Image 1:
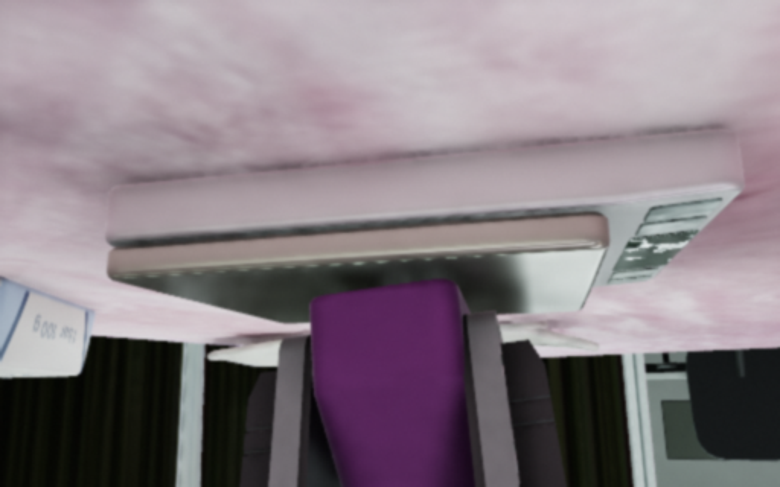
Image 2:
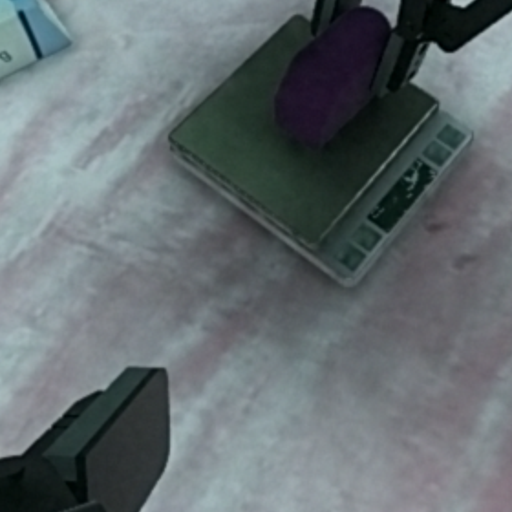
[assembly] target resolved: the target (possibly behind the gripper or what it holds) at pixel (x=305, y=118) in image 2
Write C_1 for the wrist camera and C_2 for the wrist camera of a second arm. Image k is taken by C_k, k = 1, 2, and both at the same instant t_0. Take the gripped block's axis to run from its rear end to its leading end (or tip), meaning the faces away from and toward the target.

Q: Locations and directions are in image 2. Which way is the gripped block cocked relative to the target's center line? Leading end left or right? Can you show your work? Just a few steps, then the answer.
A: Leading end at (335, 95)
30 mm back along its center line: (341, 55)
If it were straight, that would be at (331, 56)
The difference has a component of 9.6 px right
At about 2.25 px/mm, that's 9.6 / 2.25 = 4.3 mm
Its rear end leans asin(4.3 / 30) = 8° that way, so its leading end points left
Answer: Left
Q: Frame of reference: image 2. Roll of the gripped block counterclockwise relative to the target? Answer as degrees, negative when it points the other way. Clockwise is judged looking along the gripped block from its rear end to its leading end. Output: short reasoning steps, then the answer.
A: Across its leading end, its midline runs from (314, 79) to (357, 111)
Matched to the target, that would run from (313, 79) to (358, 111)
So it's rolled about 1° clockwise
Answer: -1
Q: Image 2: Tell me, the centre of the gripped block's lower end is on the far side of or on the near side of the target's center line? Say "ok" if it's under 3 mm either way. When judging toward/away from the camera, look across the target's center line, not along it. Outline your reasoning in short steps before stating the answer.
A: Image 2: leading end at (335, 95), target at (305, 118)
Image 1: leading end at (409, 323), target at (393, 298)
Let g be the gap along the axis, d the offset away from image 2's camera, and s the offset to the right in image 2
s ≈ 16.1 mm
In image 2 it looks 8.3 mm out along the axis: 0.55 g + 0.84 d - 0.04 s = 8.3
In image 1 it looks 5.4 mm out along the axis: 0.99 g - 0.07 d - 0.11 s = 5.4
Solving: g = 7.6 mm, d = 5.6 mm
Answer: Far side
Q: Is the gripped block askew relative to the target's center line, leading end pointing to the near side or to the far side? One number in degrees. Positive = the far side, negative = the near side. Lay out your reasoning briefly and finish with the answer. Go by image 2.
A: If it were straight, the gripped block would be seen about 35° from end-on
It's seen about 36° from end-on
Its rear end leans 36 - 35 = 1° to the far side, so its leading end points to the near side
Answer: -1
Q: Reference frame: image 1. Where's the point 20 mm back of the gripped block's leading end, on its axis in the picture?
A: (419, 416)
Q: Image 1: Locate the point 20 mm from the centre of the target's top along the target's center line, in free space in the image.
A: (394, 382)
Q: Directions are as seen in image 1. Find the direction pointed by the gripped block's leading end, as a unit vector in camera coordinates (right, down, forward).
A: [-0.09, -0.94, 0.33]
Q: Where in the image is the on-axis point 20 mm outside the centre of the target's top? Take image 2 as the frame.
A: (301, 94)
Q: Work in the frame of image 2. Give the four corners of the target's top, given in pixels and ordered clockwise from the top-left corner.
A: (163, 136), (297, 8), (444, 100), (315, 248)
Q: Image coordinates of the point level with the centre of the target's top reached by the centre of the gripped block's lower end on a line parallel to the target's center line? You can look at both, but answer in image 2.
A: (336, 104)
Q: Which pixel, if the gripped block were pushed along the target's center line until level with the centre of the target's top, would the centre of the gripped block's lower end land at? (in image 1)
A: (409, 288)
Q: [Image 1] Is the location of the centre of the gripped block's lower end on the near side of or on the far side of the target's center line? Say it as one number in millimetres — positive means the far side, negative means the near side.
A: -16.7
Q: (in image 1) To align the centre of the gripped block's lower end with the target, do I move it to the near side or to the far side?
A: Far side
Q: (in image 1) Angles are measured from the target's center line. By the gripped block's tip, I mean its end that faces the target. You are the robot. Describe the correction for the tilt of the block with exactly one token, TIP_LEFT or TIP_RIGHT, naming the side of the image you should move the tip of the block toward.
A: TIP_RIGHT
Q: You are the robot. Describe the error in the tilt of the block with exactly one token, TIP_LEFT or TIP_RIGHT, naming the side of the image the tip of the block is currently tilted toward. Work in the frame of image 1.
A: TIP_LEFT
